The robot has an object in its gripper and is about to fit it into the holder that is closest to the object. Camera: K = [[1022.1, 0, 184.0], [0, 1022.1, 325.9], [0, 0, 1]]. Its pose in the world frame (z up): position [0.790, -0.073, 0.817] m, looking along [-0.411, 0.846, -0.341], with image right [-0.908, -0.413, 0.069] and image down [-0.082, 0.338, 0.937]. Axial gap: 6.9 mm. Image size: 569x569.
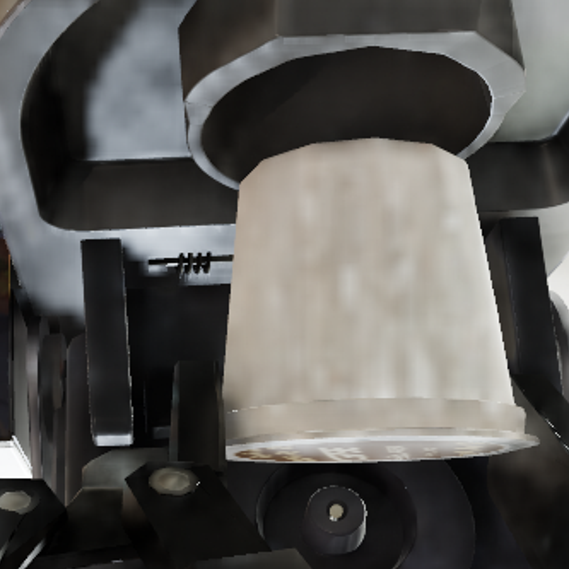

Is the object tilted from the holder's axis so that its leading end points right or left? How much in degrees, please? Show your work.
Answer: Leading end at [353, 178]
30 mm back along its center line: [362, 360]
If it were straight, that would be at [378, 352]
The difference has a component of 16.5 px left
At about 6.56 px/mm, that's 16.5 / 6.56 = 2.5 mm
Its back end leans asin(2.5 / 30) = 5° that way, so its leading end points right
Answer: Right, 5°
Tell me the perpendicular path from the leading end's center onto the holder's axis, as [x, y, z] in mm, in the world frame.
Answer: [2.9, -3.3, 0.0]
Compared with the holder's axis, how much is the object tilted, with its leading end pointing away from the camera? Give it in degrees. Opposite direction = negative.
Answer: -8
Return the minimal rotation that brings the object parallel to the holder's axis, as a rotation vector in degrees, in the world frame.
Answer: [9, 1, 0]
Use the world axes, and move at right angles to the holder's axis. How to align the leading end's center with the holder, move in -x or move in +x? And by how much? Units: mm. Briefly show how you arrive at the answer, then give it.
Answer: Move right ≈ -0.3 mm, along [-0.80, -0.60, 0.00]
Move away from the camera ≈ -4.4 mm, along [-0.60, 0.80, 0.00]
x: -0.3 × -0.8 + -4.4 × -0.6 = 2.9 mm
Answer: +x, 2.9 mm
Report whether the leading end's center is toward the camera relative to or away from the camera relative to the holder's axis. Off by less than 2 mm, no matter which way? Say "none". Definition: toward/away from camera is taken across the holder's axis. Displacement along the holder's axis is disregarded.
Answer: Away
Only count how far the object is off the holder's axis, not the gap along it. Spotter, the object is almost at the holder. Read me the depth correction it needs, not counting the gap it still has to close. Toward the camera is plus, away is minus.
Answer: +4.4 mm
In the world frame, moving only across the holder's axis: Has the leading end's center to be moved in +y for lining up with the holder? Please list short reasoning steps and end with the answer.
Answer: Move right ≈ -0.3 mm, along [-0.80, -0.60, 0.00]
Move away from the camera ≈ -4.4 mm, along [-0.60, 0.80, 0.00]
y: -0.3 × -0.6 + -4.4 × 0.8 = -3.3 mm
Answer: No
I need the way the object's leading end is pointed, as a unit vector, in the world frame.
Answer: [0.02, -0.16, -0.99]
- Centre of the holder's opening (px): [344, 128]
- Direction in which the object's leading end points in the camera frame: [-0.02, -0.98, 0.20]
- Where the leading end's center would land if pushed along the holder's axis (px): [348, 141]
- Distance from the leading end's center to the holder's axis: 4.4 mm
